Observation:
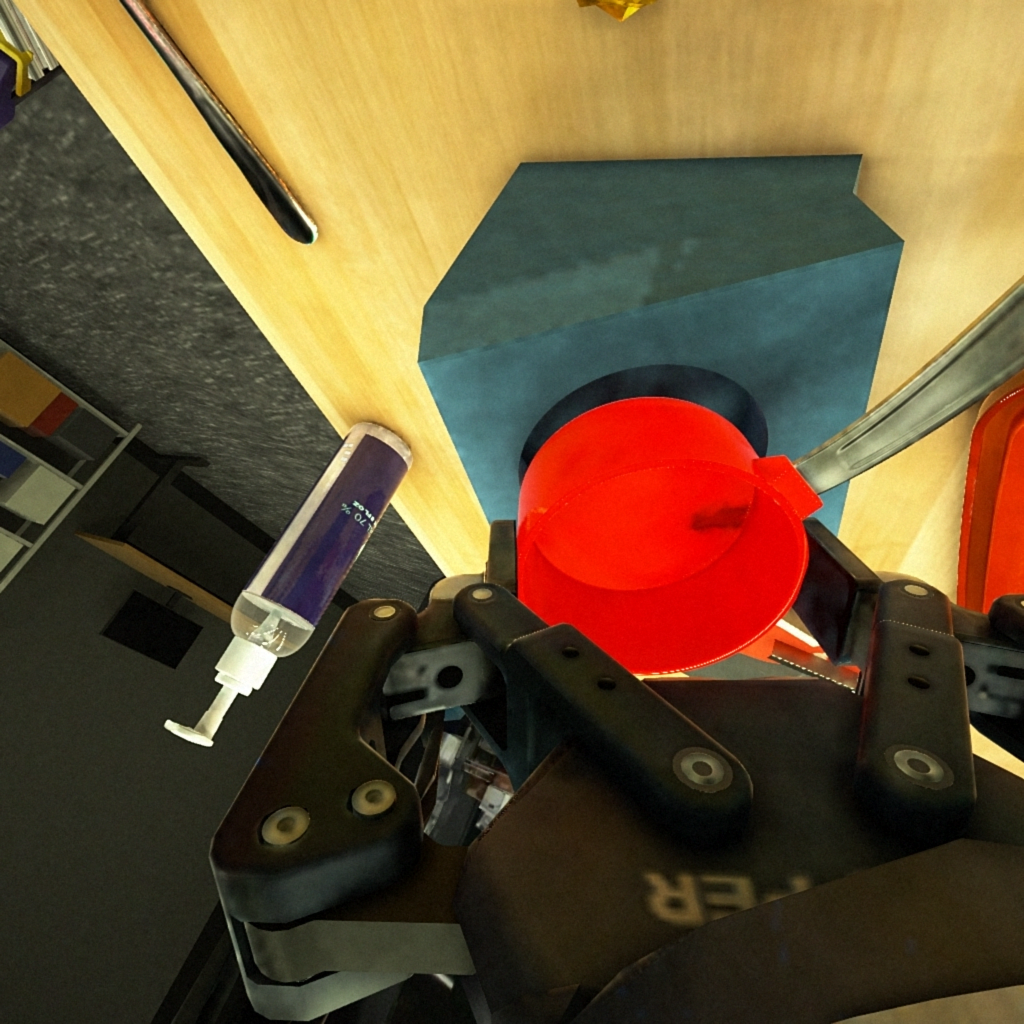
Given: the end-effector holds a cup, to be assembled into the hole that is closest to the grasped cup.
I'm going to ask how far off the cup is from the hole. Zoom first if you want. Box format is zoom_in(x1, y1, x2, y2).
zoom_in(360, 290, 800, 730)
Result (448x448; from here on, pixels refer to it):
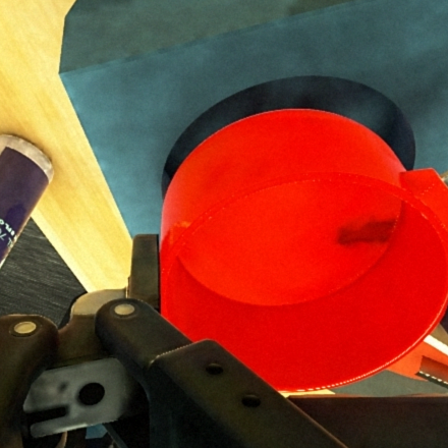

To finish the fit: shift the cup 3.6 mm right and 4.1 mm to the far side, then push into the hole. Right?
No. That move goes the wrong way. Tilt the cup's back end 12° to the far side, pivoting on its leading end. Shift the cup 3.6 mm right and 4.1 mm to the near side. Then slide it straight in.

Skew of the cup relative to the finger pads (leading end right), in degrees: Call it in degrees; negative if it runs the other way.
0
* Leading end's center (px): [281, 216]
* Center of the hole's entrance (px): [286, 182]
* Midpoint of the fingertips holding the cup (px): [288, 254]
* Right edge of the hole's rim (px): [415, 149]
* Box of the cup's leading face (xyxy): [163, 106, 404, 303]
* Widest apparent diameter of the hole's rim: 259 px
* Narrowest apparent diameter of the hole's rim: 178 px
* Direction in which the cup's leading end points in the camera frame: [0.02, -0.59, 0.81]
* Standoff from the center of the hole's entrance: 9.2 mm
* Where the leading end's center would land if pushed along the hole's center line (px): [276, 194]
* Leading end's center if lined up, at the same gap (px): [291, 204]
